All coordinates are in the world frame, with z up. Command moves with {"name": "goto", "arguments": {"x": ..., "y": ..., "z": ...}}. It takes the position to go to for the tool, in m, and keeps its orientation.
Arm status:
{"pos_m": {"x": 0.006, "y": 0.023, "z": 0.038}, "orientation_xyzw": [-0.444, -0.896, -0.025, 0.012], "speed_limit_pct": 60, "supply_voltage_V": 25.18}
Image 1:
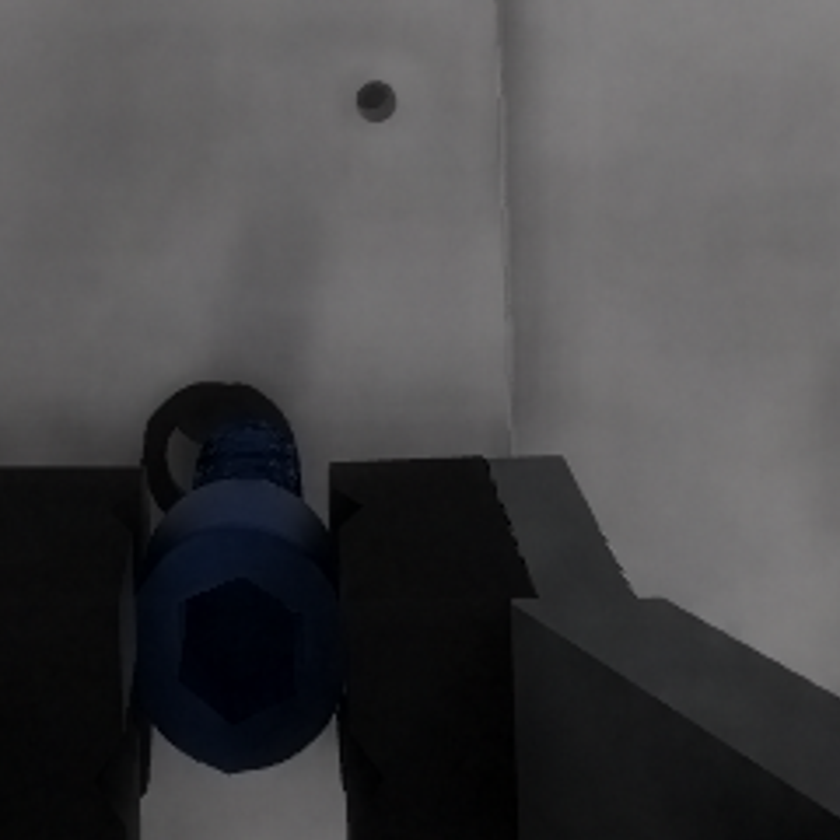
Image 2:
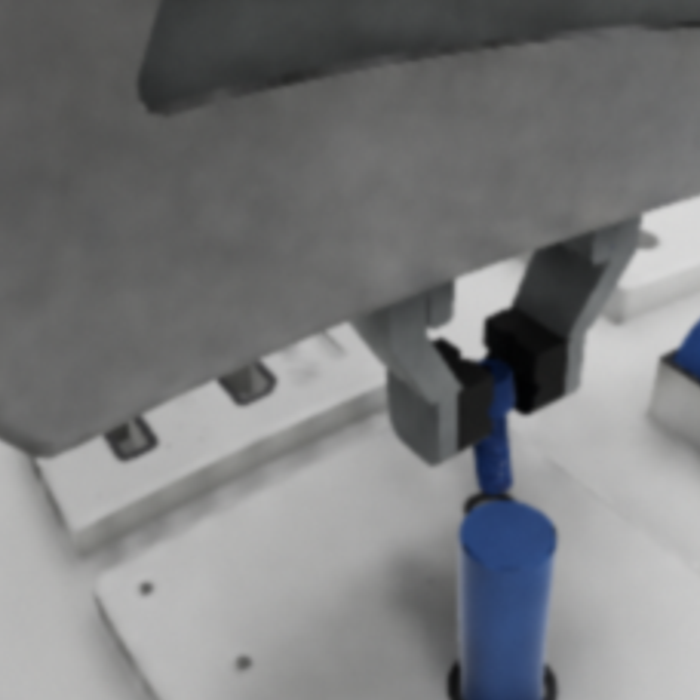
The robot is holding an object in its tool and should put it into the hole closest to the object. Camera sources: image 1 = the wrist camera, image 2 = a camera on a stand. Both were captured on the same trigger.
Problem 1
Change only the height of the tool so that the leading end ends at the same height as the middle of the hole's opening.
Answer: {"name": "goto", "arguments": {"x": 0.006, "y": 0.023, "z": 0.033}}
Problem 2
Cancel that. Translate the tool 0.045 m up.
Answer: {"name": "goto", "arguments": {"x": 0.006, "y": 0.023, "z": 0.083}}
